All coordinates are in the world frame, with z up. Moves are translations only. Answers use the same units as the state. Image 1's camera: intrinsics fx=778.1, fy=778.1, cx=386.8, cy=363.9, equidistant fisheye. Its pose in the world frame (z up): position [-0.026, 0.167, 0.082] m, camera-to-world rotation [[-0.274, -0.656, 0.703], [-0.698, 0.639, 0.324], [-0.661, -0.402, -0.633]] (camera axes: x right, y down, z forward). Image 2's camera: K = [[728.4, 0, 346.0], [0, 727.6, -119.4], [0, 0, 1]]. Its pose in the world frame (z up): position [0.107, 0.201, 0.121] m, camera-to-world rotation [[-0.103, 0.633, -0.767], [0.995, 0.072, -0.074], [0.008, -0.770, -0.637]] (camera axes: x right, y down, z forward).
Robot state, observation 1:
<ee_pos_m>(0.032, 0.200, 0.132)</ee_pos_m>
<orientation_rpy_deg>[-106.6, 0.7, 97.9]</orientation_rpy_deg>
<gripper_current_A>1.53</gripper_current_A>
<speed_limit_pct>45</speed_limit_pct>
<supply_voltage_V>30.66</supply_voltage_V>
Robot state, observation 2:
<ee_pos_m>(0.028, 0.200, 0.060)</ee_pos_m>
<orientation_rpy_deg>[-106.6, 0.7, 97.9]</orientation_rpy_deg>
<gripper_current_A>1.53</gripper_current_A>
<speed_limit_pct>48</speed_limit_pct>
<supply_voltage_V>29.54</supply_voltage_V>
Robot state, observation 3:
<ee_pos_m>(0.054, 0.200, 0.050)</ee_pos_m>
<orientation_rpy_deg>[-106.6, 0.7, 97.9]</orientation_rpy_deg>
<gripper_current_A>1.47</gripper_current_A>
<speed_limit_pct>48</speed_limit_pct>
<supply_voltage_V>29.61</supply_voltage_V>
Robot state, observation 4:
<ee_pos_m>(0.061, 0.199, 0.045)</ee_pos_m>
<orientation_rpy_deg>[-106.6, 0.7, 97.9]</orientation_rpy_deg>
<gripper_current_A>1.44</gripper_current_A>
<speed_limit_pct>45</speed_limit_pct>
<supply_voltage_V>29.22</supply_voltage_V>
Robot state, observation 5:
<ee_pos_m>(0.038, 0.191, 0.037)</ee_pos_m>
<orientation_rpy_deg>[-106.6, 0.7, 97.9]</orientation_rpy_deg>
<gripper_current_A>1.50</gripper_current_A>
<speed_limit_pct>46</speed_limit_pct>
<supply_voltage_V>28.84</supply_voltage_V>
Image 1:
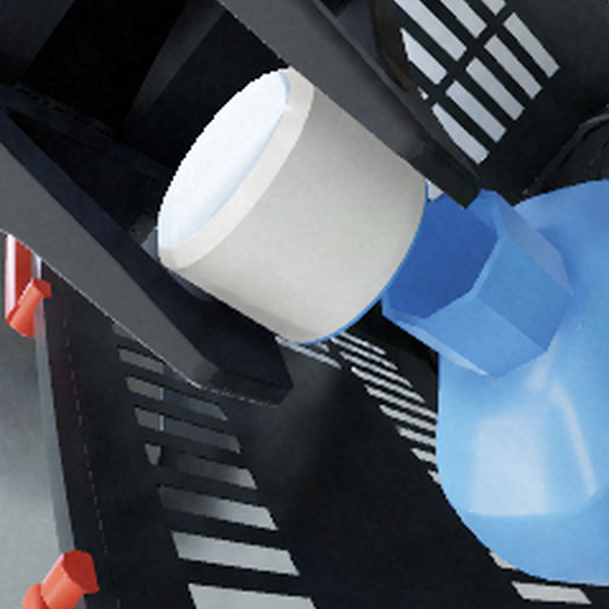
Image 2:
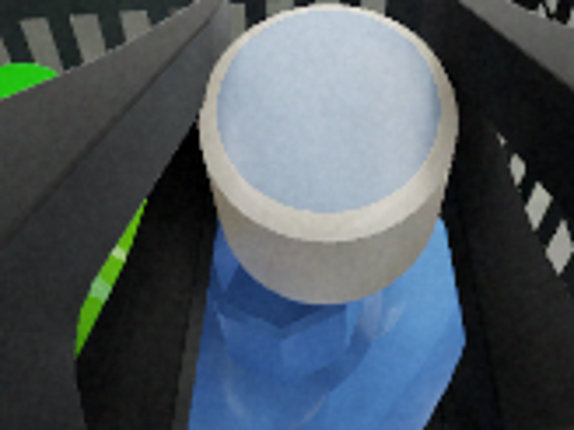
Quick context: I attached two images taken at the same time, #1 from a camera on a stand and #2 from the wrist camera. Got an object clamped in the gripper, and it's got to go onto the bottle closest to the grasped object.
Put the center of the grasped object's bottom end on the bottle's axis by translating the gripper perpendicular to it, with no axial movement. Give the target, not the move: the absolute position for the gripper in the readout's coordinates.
(0.041, 0.185, 0.037)
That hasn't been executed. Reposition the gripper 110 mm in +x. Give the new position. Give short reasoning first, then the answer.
Now at (0.038, 0.191, 0.037)
Move by (0.110, 0.000, 0.000)
x: 0.038 + 0.110 = 0.148
y: 0.191 + 0.000 = 0.191
z: 0.037 + 0.000 = 0.037
So: (0.148, 0.191, 0.037)
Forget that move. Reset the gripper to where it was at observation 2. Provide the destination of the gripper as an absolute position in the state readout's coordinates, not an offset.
(0.028, 0.200, 0.060)
